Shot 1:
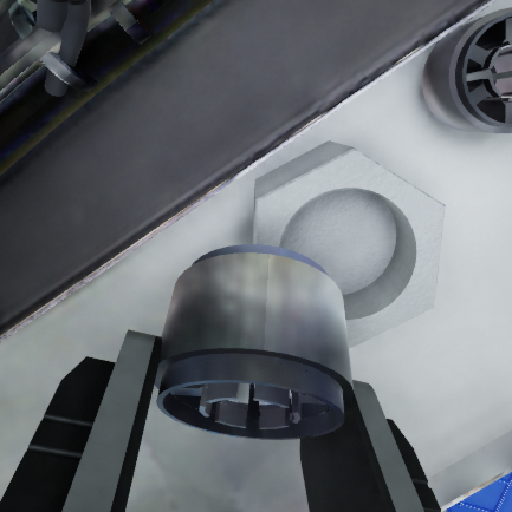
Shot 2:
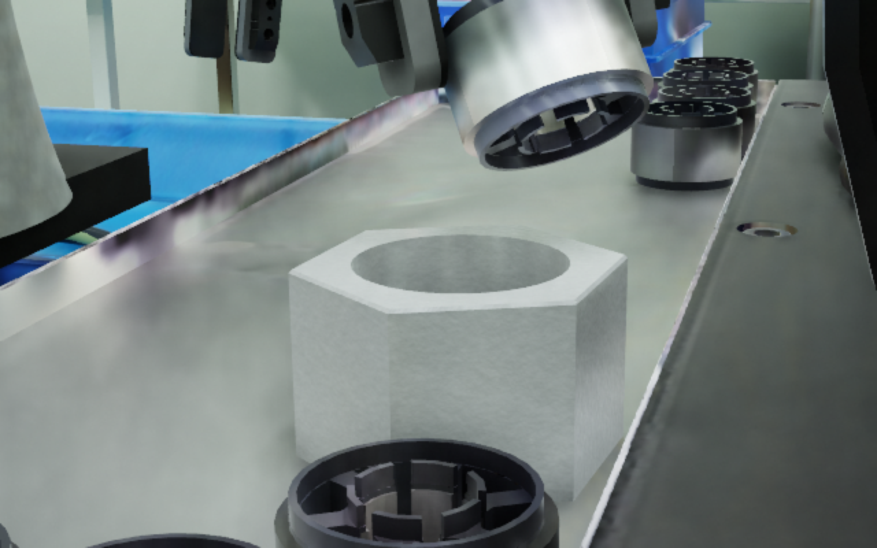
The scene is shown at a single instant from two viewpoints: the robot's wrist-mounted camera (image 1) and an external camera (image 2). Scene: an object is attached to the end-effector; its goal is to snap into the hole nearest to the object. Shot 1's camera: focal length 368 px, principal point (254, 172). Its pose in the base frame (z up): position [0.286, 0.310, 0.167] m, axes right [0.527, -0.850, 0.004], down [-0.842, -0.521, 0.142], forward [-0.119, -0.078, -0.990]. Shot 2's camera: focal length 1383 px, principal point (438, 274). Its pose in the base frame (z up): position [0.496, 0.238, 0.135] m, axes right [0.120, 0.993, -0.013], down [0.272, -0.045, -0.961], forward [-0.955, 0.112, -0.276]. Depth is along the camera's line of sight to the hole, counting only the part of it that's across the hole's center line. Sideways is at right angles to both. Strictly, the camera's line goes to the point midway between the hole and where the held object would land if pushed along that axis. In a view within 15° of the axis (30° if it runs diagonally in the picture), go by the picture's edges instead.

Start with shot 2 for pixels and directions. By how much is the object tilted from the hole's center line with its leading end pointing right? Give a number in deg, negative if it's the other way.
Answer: 18
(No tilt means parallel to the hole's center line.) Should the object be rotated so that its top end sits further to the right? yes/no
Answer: yes
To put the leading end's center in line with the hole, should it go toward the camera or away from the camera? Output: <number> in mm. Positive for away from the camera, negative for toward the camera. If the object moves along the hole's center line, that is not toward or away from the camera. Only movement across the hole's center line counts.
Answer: -16.5
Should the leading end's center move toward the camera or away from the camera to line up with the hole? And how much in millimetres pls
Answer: toward, 16.5 mm
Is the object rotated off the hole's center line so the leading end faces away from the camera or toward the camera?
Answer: toward
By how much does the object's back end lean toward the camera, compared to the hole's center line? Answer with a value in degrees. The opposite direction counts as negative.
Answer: -29
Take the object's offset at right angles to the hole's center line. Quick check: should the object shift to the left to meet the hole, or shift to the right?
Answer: It should shift to the left.
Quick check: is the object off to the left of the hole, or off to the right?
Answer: It's off to the right.
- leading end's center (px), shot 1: (258, 288)
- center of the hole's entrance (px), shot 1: (347, 255)
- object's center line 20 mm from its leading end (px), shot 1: (251, 389)
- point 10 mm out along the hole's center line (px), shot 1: (357, 270)
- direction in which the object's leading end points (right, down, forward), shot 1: [0.08, -0.67, 0.74]
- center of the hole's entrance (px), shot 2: (460, 261)
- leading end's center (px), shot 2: (564, 133)
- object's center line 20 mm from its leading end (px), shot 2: (529, 34)
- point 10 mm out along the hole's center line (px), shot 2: (459, 205)
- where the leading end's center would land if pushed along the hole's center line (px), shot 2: (563, 238)
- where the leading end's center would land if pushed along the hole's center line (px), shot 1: (257, 256)
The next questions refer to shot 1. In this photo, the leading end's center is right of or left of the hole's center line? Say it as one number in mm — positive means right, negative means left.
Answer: -23.1
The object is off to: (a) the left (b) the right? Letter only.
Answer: a
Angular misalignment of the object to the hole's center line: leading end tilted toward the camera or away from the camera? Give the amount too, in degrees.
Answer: toward, 31 degrees
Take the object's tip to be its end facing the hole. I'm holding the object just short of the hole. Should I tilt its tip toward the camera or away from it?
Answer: Away from the camera.
